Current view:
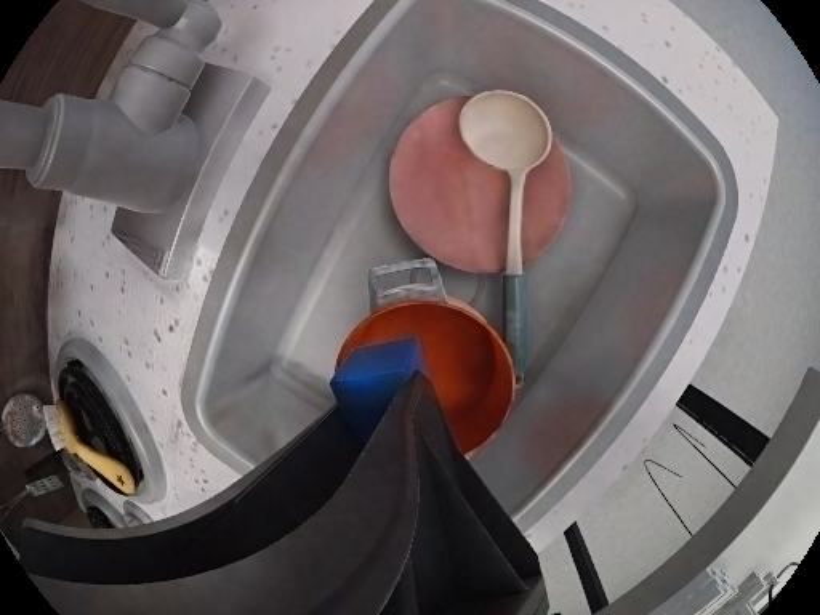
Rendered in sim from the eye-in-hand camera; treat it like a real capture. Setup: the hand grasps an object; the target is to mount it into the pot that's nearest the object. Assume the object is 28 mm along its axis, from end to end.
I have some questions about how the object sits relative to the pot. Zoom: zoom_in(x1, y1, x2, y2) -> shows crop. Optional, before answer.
zoom_in(170, 80, 600, 510)
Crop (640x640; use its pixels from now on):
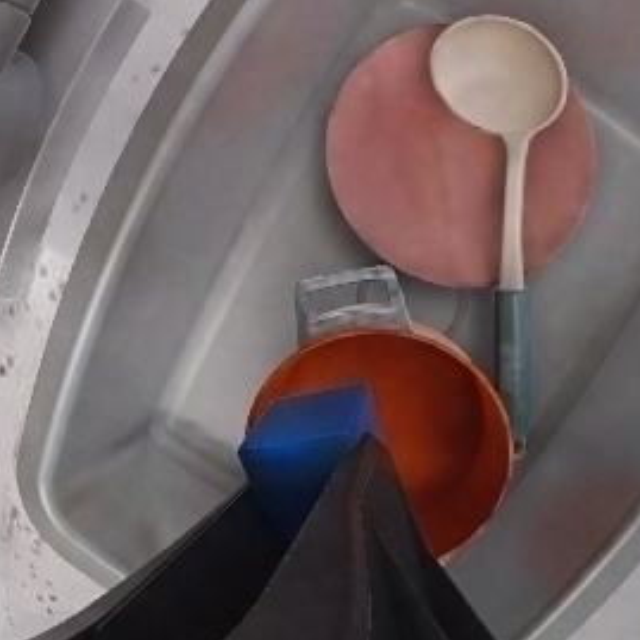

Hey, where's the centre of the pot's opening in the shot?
(376, 465)

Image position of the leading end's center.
(333, 434)

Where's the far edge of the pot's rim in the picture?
(350, 567)

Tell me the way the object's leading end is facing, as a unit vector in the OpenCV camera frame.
[0.15, -0.31, 0.94]

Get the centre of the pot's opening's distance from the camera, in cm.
14.7 cm

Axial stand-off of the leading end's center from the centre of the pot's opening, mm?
9 mm

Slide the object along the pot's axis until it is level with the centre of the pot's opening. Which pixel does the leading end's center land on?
(337, 423)

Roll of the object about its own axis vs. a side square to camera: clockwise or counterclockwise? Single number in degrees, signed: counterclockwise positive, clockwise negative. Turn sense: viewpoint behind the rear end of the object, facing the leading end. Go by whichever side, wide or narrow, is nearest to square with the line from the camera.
36.0

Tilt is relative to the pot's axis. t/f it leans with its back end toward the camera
false

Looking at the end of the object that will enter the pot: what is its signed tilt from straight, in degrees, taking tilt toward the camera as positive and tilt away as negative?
8.2°

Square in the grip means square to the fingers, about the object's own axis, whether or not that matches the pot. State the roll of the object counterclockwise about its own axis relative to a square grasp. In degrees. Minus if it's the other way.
-12.1

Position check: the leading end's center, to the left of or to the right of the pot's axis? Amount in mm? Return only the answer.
14 mm left

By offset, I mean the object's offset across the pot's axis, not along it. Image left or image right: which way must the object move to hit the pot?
Image right

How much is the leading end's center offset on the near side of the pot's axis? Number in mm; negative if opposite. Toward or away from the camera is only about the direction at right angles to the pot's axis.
11

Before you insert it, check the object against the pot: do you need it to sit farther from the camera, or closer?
Farther
